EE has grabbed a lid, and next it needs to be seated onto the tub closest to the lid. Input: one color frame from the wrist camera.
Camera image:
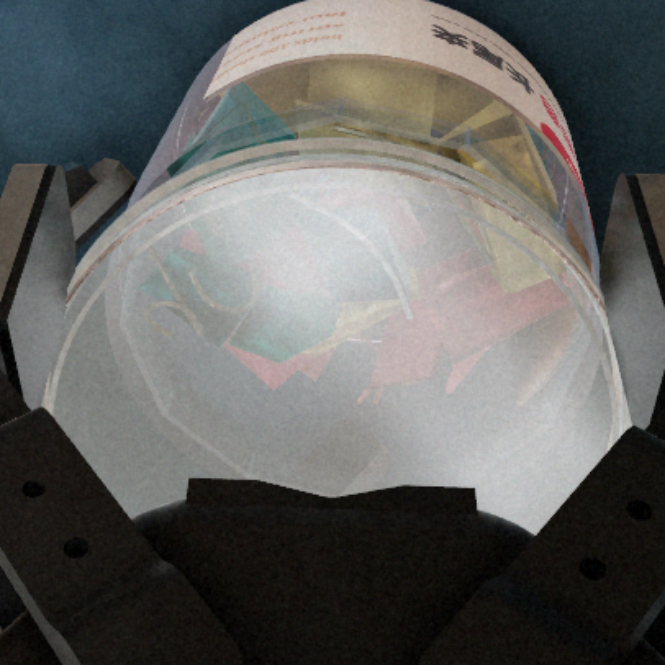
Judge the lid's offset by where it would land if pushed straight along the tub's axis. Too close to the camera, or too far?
Too close.
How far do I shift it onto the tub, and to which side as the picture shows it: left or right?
1.4 mm to the right
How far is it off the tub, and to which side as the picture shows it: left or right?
1.4 mm to the left
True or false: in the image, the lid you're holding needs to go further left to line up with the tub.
False
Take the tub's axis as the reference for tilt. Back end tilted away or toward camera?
toward
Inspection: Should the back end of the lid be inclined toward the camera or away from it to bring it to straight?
The back end should be inclined 10° away from the camera.
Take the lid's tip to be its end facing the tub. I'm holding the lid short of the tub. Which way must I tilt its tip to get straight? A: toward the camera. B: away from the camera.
A
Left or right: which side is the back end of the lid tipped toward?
Right
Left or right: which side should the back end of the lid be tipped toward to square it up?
Left
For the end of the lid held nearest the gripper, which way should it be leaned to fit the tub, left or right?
left
